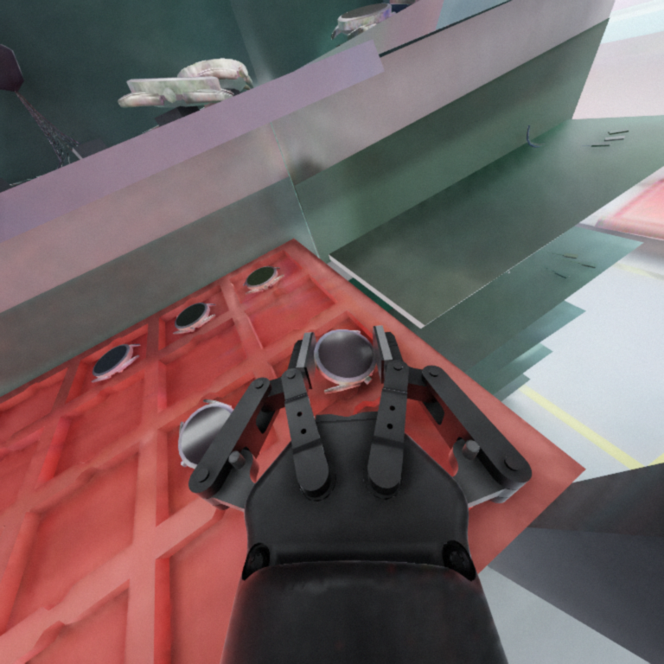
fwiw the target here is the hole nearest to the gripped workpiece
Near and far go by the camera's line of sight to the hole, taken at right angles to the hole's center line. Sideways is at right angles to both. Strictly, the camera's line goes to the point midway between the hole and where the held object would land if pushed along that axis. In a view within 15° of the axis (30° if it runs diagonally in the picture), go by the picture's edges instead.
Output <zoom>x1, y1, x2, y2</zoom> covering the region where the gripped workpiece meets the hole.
<zoom>230, 220, 510, 500</zoom>
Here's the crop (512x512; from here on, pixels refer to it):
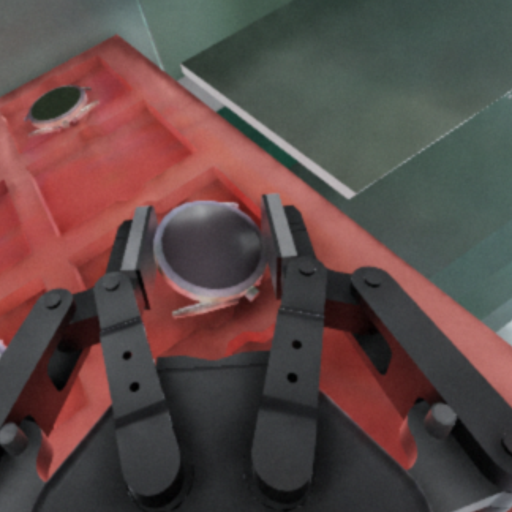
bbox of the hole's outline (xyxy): [64, 160, 313, 390]
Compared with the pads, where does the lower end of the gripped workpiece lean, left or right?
left
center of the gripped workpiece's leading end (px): (207, 257)
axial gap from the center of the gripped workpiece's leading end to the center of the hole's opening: 1.18 cm
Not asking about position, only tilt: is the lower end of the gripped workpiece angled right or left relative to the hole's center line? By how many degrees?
left, 18.7 degrees
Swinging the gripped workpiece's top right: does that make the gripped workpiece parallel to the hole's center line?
no
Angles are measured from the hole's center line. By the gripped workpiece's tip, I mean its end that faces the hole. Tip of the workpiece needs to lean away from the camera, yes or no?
No
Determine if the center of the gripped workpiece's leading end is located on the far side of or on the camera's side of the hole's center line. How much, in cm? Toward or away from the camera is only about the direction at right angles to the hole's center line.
camera's side, 1.66 cm
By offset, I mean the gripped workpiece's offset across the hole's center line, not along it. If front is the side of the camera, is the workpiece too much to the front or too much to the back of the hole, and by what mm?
Too much to the front, 16.6 mm.
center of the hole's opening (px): (176, 255)
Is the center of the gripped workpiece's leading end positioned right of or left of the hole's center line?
right
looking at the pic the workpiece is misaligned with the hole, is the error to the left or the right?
to the right
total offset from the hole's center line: 2.06 cm
